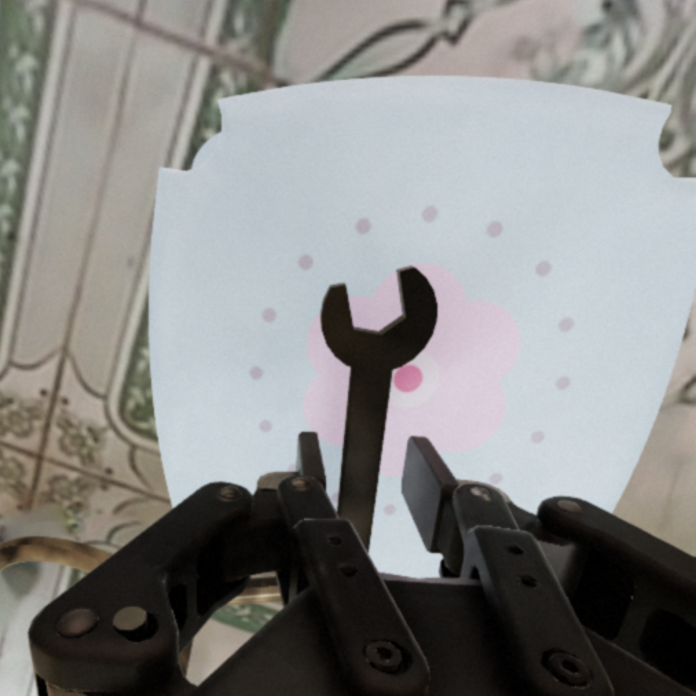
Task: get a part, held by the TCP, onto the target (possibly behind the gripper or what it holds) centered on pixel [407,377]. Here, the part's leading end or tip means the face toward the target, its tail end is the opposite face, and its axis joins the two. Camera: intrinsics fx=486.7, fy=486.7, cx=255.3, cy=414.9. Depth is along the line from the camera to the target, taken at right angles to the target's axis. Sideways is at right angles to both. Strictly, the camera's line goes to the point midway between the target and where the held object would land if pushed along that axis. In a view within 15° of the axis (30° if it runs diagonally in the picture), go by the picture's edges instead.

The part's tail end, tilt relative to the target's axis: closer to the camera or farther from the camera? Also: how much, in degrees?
Farther, 2°

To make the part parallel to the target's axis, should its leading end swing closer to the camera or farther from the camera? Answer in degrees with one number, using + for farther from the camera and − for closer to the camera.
+2

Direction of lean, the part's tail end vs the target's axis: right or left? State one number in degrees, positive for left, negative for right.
+1

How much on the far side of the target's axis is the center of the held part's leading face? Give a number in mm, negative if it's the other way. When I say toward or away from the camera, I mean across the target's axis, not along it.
+9.4

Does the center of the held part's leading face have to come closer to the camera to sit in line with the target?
Yes
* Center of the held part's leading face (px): (360, 472)
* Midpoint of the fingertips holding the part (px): (359, 458)
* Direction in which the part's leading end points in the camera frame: [0.06, -0.40, 0.92]
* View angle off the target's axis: 22°
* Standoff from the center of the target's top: 36.5 mm
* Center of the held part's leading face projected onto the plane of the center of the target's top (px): (347, 431)
